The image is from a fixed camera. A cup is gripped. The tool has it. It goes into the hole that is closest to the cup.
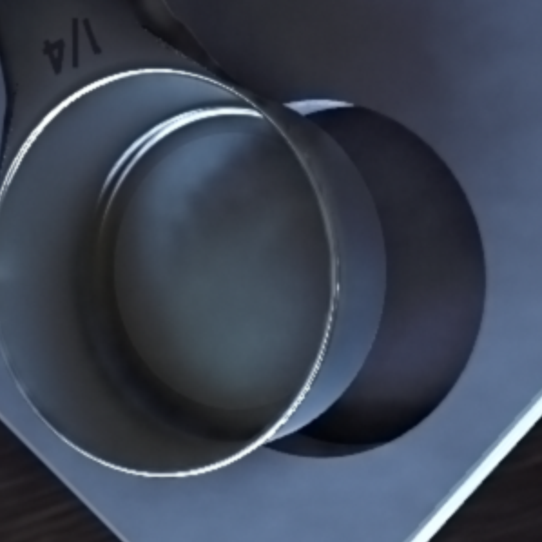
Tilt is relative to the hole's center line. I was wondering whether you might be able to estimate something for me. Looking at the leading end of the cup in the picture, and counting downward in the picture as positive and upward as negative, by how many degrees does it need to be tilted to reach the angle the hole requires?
-2°
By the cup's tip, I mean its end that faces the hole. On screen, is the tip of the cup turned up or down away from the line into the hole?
down
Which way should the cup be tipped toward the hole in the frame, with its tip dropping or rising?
rising
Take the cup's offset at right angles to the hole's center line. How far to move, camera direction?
9.7 mm toward the camera.
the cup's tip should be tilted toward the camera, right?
no
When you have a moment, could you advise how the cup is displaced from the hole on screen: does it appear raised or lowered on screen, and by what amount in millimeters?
Raised, 2.8 mm
